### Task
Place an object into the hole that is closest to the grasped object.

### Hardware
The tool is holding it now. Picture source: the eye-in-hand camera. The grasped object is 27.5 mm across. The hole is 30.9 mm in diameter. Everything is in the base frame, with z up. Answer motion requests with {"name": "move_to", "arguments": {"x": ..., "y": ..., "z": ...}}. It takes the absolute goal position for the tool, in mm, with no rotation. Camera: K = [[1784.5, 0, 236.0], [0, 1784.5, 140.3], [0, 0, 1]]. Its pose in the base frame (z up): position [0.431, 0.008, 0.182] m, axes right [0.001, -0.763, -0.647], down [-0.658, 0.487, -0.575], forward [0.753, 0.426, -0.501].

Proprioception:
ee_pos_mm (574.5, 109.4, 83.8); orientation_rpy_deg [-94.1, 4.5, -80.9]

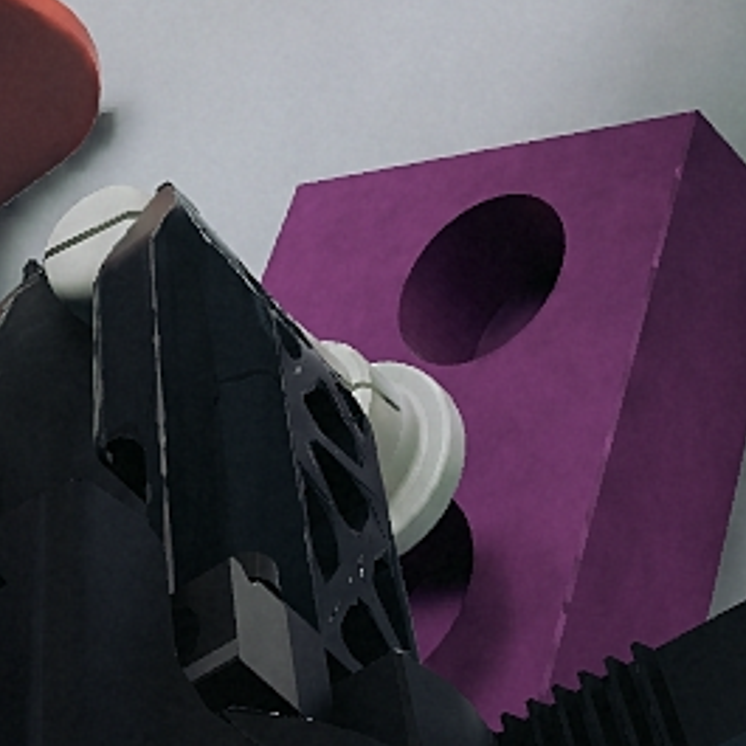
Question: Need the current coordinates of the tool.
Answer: (574.5, 109.4, 83.8)

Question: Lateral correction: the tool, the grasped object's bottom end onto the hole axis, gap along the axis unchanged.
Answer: {"name": "move_to", "arguments": {"x": 577.2, "y": 125.6, "z": 83.8}}
